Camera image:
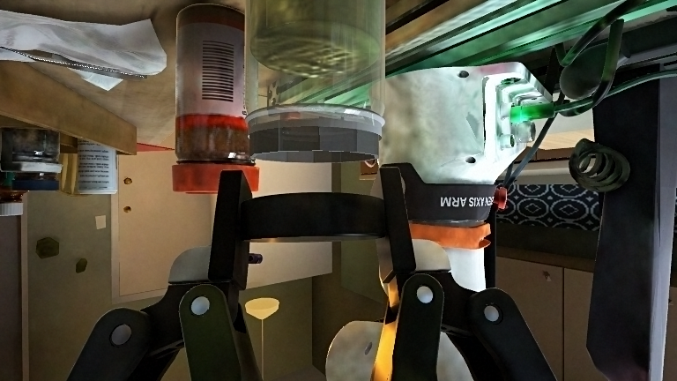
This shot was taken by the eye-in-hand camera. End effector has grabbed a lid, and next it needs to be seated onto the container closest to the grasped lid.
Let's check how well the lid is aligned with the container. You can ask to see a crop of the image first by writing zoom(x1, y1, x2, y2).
zoom(160, 40, 430, 310)
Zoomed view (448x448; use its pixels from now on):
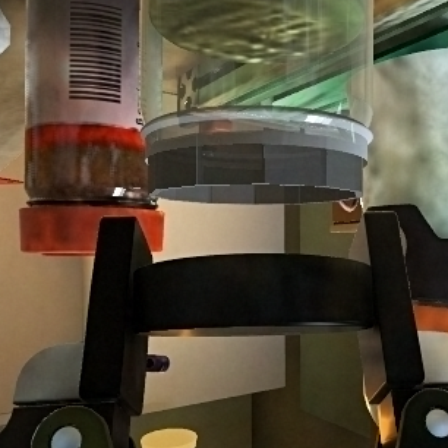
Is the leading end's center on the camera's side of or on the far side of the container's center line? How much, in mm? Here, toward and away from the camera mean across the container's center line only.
Unclear from this view: probably between 7.0 mm to the camera's side and 7.0 mm to the far side. I'd look again from closer, or from another side.
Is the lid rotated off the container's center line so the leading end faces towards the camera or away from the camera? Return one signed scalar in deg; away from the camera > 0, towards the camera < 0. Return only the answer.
11
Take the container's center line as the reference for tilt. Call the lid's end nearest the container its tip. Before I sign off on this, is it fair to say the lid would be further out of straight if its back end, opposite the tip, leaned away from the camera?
No
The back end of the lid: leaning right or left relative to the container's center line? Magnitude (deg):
Right, 1 degree
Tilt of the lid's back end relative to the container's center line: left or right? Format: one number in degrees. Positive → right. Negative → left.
1
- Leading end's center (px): [255, 273]
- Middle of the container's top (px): [257, 196]
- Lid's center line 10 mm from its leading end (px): [256, 320]
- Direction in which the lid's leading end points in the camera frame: [-0.03, -0.98, 0.18]
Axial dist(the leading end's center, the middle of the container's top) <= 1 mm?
No
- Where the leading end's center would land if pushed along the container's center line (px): [255, 198]
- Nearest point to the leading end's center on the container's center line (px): [257, 274]
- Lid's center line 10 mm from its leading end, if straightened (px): [255, 319]
